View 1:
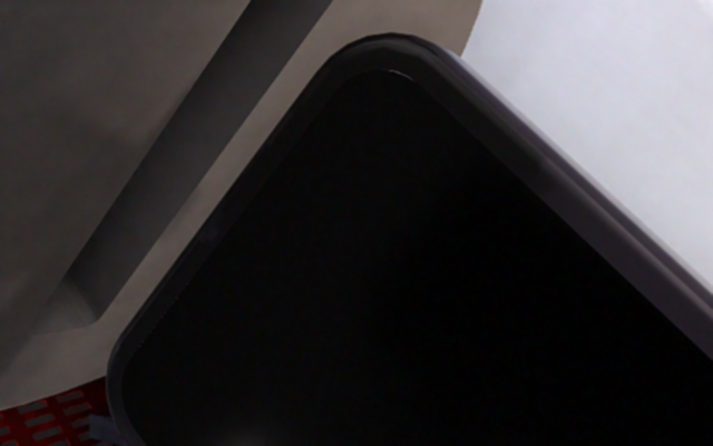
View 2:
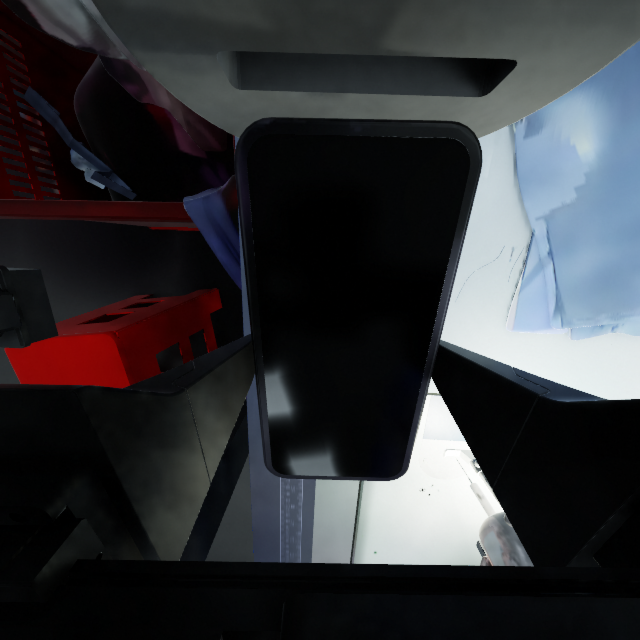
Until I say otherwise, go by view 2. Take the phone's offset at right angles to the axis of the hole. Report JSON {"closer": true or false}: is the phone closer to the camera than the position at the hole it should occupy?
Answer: {"closer": false}
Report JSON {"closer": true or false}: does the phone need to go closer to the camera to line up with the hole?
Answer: {"closer": true}
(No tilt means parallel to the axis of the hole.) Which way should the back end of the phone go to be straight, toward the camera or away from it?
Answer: Toward the camera, by 6°.
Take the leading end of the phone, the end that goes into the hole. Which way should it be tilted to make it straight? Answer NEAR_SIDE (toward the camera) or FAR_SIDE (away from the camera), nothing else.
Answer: FAR_SIDE
